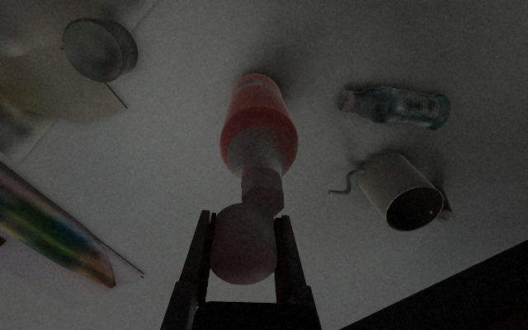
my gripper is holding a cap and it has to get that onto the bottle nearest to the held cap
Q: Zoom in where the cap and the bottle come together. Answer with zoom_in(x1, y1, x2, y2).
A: zoom_in(160, 180, 290, 310)
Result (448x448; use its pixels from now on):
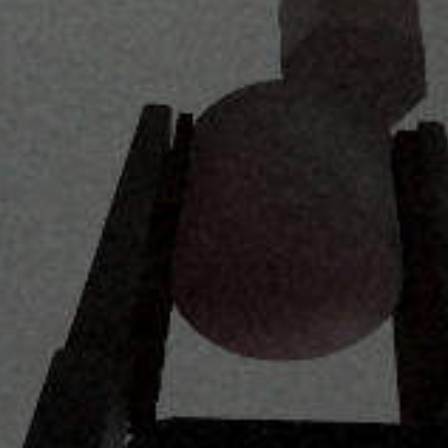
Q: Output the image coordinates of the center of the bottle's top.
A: (354, 78)
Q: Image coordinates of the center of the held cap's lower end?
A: (290, 164)
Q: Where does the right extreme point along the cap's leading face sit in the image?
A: (397, 160)
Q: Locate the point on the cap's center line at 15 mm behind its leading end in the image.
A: (288, 243)
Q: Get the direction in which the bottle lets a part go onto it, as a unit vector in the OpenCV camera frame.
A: [-0.05, -0.49, 0.87]
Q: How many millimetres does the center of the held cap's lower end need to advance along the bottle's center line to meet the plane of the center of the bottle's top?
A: 13.7 mm
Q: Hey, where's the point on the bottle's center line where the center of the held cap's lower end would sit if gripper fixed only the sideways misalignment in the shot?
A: (359, 136)
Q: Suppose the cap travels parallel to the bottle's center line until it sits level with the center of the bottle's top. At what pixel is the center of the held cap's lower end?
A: (291, 104)
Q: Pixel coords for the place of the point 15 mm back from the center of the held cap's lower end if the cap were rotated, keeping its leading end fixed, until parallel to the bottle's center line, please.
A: (289, 244)
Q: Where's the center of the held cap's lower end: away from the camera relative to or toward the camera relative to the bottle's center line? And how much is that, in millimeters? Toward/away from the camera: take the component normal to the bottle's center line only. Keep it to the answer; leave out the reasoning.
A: 4.8 mm away
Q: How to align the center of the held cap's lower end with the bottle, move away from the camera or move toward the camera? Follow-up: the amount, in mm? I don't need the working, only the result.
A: 4.8 mm toward
